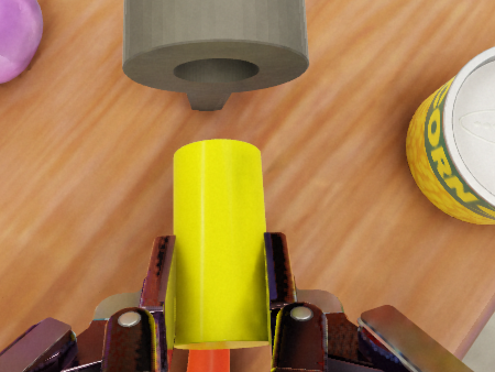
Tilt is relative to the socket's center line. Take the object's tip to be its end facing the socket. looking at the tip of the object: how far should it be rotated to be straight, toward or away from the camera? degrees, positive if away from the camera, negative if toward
-12.9°
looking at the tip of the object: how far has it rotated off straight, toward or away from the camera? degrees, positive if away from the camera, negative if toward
+12.9°
